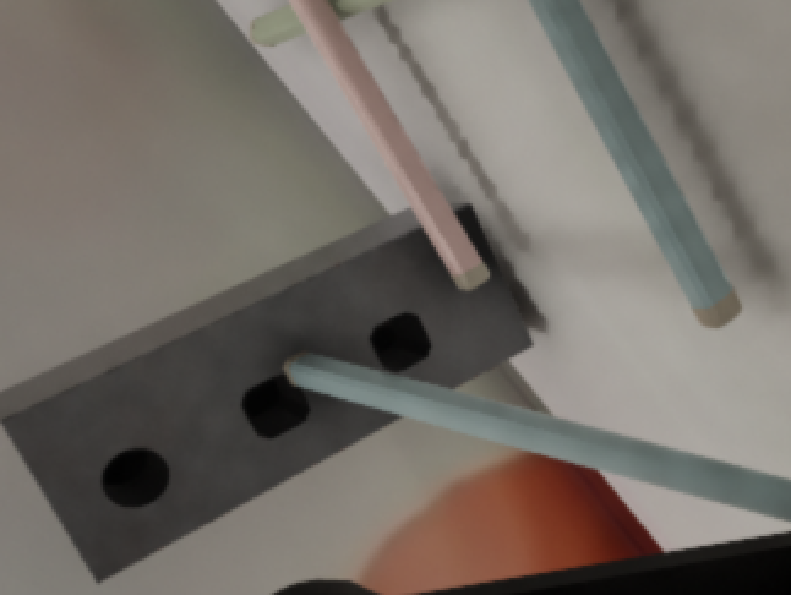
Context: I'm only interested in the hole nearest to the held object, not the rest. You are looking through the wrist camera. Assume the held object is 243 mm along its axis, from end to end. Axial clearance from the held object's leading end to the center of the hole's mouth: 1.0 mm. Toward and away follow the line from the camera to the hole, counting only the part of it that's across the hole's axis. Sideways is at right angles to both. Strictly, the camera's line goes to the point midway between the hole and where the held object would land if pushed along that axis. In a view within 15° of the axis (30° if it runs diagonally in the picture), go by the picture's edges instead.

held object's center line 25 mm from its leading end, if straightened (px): (331, 381)
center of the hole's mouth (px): (276, 406)
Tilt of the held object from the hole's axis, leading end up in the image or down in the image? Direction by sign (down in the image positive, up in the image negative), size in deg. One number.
+3
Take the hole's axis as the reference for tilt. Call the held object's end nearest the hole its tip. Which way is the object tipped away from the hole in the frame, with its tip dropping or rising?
dropping
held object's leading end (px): (299, 368)
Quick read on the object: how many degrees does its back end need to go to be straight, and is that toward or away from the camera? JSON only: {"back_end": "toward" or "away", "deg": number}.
{"back_end": "toward", "deg": 5}
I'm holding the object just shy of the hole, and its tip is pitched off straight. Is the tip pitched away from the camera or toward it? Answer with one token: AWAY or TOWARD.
TOWARD
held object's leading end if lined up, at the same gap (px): (277, 407)
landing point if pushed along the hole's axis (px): (298, 367)
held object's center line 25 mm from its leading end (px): (343, 380)
